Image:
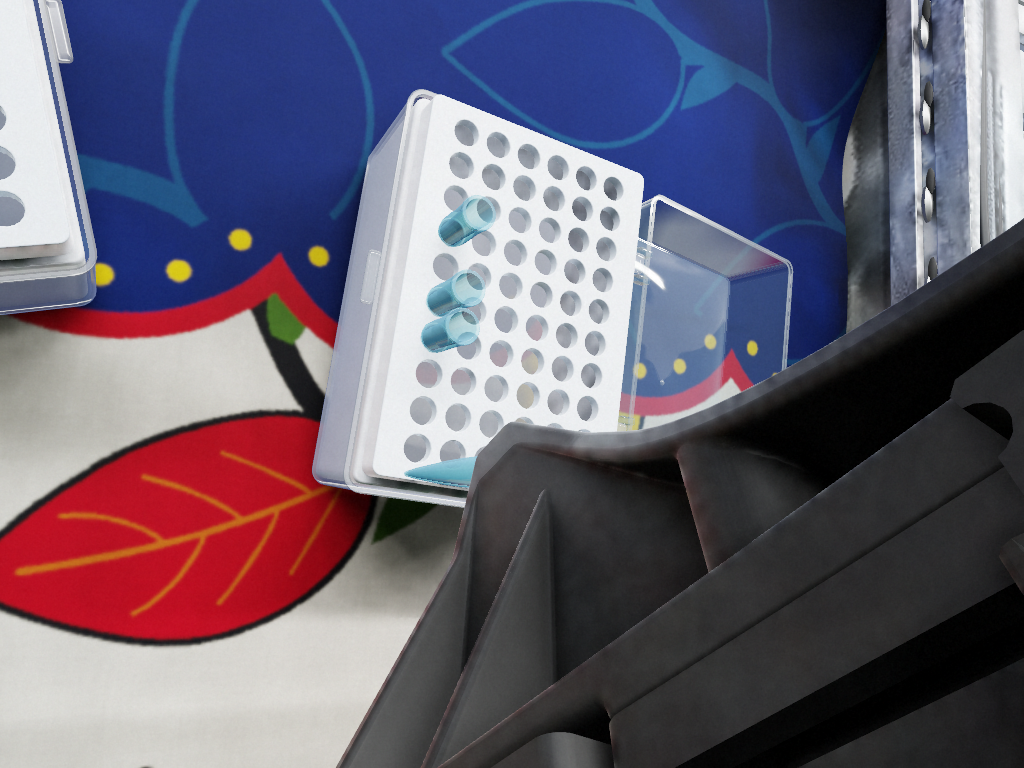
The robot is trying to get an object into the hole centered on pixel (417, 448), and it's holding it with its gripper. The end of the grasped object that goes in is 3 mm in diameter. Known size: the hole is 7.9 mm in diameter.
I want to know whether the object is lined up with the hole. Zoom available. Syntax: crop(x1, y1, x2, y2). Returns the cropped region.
crop(340, 370, 500, 530)
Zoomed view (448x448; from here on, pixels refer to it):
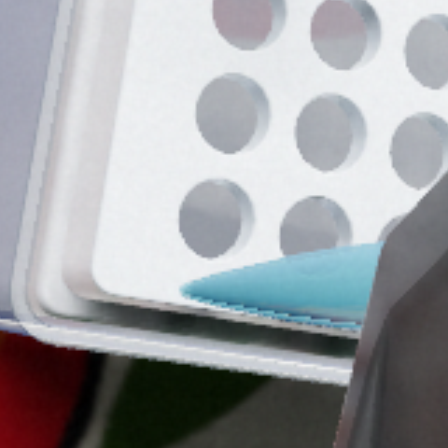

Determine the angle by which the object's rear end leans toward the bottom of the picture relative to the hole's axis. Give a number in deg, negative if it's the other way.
-1

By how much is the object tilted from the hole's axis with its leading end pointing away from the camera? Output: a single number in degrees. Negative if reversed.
-1

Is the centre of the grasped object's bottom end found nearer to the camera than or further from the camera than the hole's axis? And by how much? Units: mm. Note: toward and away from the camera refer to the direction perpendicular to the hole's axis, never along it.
nearer, 4.3 mm

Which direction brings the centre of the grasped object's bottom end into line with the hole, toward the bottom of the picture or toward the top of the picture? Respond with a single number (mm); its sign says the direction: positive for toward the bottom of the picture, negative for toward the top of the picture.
-6.7

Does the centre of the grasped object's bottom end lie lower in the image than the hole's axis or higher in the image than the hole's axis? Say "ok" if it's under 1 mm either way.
lower

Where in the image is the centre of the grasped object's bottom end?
(186,290)

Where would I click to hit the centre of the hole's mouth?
(217,220)

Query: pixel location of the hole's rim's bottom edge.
(217,260)

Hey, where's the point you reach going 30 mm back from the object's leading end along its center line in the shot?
(312,288)

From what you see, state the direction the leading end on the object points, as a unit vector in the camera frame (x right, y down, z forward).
[-0.47, 0.11, 0.88]

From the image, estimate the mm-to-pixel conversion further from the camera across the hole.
9.7

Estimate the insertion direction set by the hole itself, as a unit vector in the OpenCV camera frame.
[-0.46, 0.10, 0.88]

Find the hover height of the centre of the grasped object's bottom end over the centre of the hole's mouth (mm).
3.4 mm

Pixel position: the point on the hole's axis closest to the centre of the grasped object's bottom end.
(230,219)

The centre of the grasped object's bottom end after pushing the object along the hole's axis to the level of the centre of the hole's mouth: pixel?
(174,290)

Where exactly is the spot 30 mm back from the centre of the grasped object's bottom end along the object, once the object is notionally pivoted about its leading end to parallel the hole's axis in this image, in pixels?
(309,294)
